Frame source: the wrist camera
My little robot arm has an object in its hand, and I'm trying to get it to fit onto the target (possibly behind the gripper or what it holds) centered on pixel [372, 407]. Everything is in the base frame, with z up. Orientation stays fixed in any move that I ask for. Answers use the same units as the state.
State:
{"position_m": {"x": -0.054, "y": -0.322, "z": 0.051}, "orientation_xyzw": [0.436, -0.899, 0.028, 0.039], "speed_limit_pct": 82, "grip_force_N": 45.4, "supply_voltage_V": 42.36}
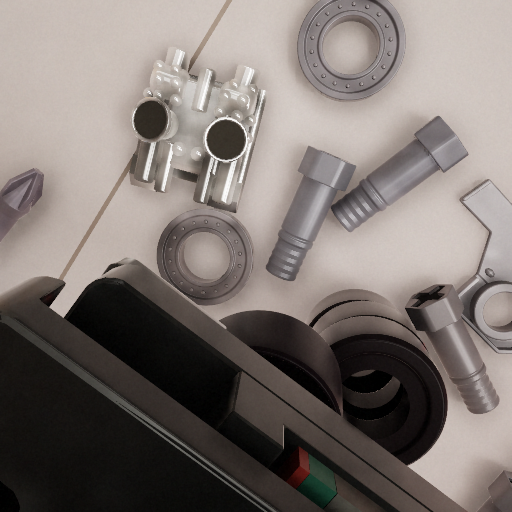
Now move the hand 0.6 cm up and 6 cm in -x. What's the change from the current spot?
{"x": -0.060, "y": 0.000, "z": 0.006}
